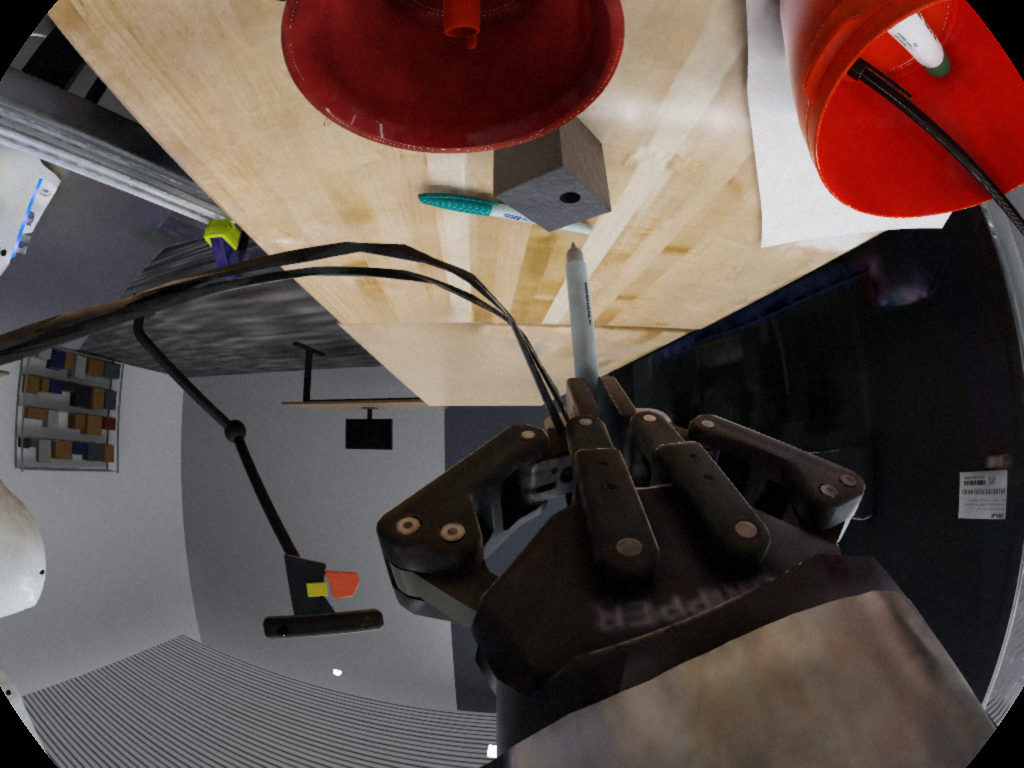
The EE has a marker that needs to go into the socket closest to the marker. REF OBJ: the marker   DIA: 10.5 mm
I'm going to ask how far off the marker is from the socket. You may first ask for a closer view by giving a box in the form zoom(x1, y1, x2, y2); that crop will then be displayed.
zoom(460, 130, 640, 310)
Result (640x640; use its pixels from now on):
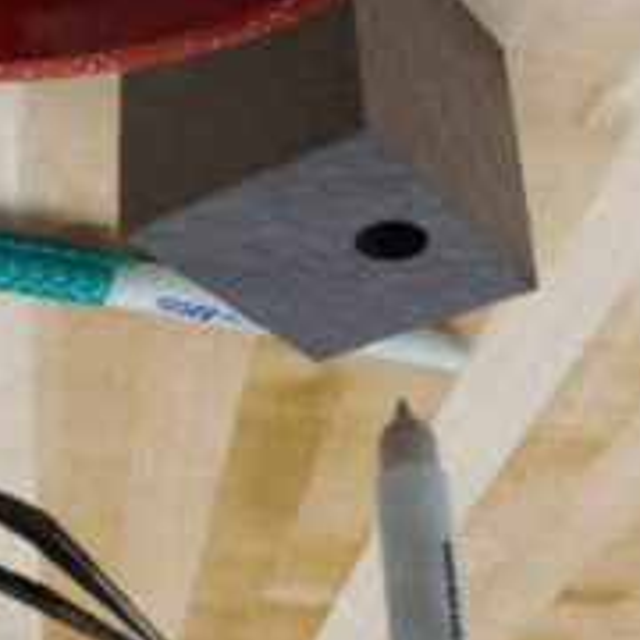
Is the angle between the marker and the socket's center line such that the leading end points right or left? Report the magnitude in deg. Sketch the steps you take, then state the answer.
Leading end at (402, 399)
30 mm back along its center line: (422, 580)
If it were straight, that would be at (415, 597)
The difference has a component of 8.5 px right
At about 7.51 px/mm, that's 8.5 / 7.51 = 1.1 mm
Its rear end leans asin(1.1 / 30) = 2° that way, so its leading end points left
=> 2° left
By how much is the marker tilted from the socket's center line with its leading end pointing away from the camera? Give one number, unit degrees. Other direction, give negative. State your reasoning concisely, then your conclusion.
If it were straight, the marker would be seen about 63° from end-on
It's seen about 53° from end-on
Its rear end leans 63 - 53 = 10° closer to the camera, so its leading end points farther from the camera
=> 10
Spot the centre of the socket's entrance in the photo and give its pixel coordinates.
(391, 241)
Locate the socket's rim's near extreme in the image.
(389, 220)
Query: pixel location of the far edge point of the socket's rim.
(393, 261)
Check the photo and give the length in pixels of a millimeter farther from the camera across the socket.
3.6
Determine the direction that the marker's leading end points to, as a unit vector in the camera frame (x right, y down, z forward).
[-0.02, -0.95, 0.31]
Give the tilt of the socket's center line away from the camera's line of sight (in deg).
57
